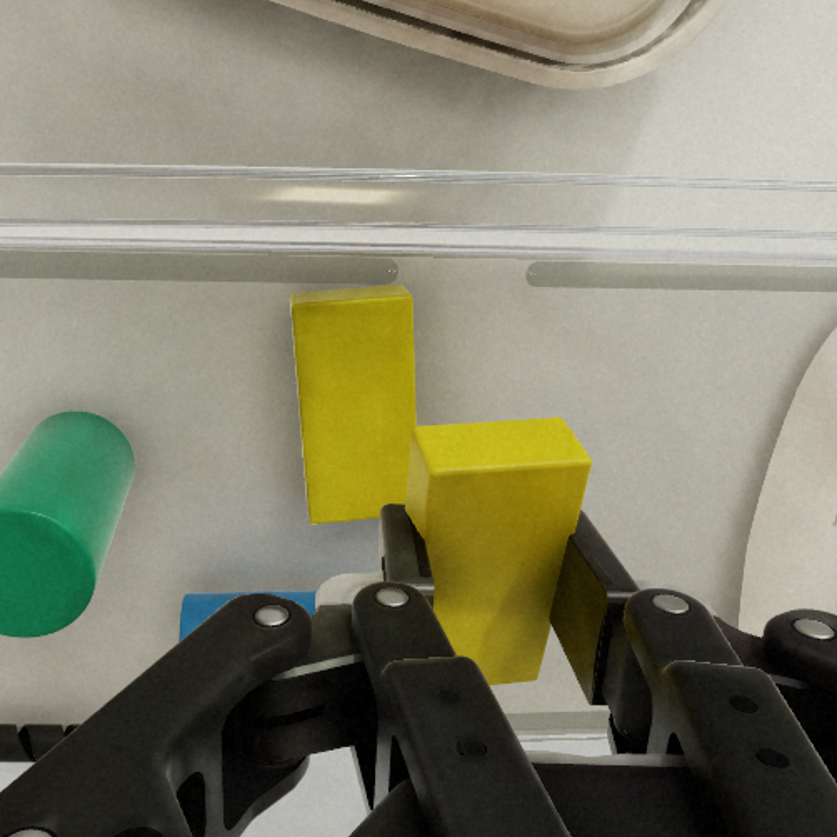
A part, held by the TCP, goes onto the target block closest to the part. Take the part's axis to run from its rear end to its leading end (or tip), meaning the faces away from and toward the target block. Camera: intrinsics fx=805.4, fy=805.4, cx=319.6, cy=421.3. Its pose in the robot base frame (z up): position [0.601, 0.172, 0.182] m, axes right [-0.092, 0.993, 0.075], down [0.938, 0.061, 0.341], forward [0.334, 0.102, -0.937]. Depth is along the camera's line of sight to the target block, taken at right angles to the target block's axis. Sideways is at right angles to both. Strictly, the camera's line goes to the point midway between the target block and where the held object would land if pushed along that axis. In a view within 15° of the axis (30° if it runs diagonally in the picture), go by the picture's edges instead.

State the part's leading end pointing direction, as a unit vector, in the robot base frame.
[-0.23, -0.08, -0.97]

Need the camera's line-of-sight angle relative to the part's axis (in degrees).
46 degrees

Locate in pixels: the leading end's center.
(469, 538)

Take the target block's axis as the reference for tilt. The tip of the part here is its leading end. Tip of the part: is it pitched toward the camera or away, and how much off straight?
Toward, 14°

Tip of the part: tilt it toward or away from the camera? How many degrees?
Away, 14°

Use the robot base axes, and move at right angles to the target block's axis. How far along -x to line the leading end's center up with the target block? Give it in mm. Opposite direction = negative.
10.1

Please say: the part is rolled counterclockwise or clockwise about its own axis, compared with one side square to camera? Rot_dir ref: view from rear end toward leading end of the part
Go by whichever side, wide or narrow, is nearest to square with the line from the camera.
clockwise

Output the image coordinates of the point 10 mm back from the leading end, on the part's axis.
(483, 572)

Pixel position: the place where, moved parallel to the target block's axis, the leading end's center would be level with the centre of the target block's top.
(427, 457)

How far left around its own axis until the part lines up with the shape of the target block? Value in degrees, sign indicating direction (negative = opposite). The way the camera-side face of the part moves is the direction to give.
3

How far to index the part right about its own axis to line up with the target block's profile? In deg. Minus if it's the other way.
-3

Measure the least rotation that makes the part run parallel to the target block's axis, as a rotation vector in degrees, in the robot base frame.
[5, -13, 0]

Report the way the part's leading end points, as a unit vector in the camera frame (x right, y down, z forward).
[-0.13, -0.55, 0.82]

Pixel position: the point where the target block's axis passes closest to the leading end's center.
(385, 489)

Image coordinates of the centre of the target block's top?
(359, 416)

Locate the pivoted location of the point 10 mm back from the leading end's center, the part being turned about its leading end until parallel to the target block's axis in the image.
(482, 562)

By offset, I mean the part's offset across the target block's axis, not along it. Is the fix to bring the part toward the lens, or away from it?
Toward the lens, 18.2 mm.

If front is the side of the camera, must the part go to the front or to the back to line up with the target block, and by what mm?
To the front, 18.2 mm.

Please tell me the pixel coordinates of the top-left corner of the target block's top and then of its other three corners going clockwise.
(290, 304), (414, 293), (420, 516), (308, 527)

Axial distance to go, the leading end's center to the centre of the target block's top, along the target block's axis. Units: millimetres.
44.5 mm
